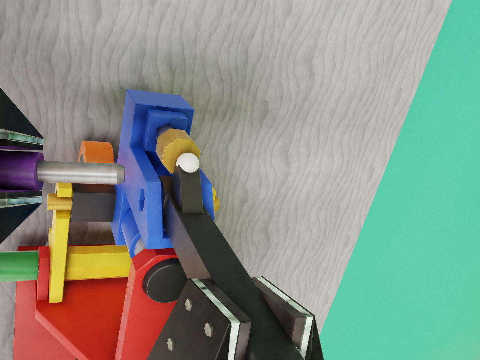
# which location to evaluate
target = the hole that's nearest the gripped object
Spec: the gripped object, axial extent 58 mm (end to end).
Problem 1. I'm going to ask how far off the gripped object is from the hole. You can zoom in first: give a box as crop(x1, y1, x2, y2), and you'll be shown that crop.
crop(20, 100, 150, 230)
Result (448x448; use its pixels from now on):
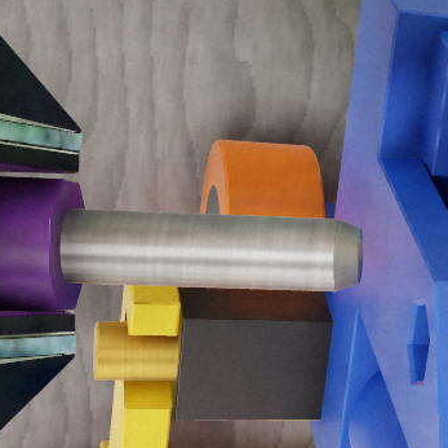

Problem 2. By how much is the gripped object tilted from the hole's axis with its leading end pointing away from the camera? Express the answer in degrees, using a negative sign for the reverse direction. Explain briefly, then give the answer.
If it were straight, the gripped object would be seen about 79° from end-on
It's seen about 95° from end-on
Its tail end leans 95 - 79 = 16° farther from the camera, so its leading end points closer to the camera
Final answer: -16

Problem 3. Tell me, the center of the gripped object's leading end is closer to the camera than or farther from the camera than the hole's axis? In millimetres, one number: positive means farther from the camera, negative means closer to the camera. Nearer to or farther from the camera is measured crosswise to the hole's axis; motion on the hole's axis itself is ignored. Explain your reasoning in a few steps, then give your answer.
Leading end at (360, 256), hole at (418, 342)
Gap along the axis ≈ 6.0 mm
Pushed straight in, it lands at (415, 258)
Its miss has a component of 7.1 px farther from the camera
Scale that way ≈ 2.07 px/mm
Offset = 7.1 / 2.07 = 3.4 mm
Final answer: 3.4
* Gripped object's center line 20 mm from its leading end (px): (170, 249)
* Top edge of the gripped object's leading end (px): (361, 223)
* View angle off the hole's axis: 77°
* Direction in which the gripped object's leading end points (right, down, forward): [0.99, 0.03, 0.17]
